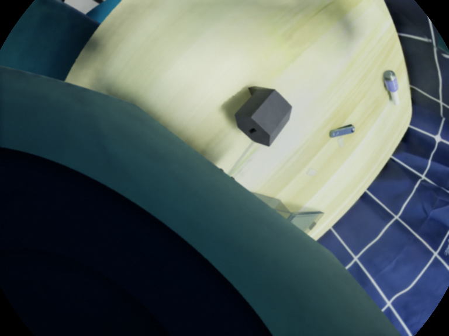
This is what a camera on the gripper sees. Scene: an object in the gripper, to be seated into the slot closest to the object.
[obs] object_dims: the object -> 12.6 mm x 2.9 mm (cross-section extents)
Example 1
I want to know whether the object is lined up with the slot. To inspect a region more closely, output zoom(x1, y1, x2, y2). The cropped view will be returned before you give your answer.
zoom(190, 110, 290, 210)
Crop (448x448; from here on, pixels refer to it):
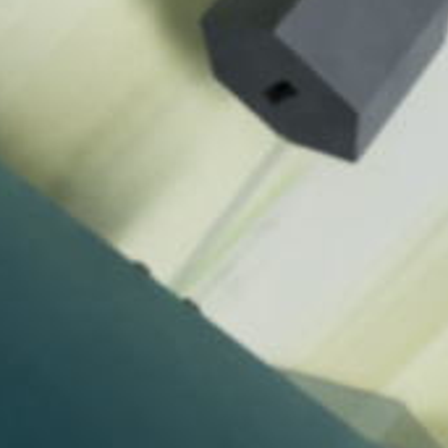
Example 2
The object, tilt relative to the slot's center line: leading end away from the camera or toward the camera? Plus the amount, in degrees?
Toward, 8°
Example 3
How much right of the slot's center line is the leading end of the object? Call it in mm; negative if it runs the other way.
6.9
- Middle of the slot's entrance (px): (279, 92)
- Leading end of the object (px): (282, 142)
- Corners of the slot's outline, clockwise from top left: (260, 92), (284, 79), (299, 92), (274, 105)
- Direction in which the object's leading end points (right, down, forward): [0.61, -0.79, 0.00]
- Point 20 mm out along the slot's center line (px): (220, 164)
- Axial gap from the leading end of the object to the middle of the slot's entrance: 8.1 mm
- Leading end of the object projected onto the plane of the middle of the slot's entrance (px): (305, 113)
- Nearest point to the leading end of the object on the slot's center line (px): (256, 121)
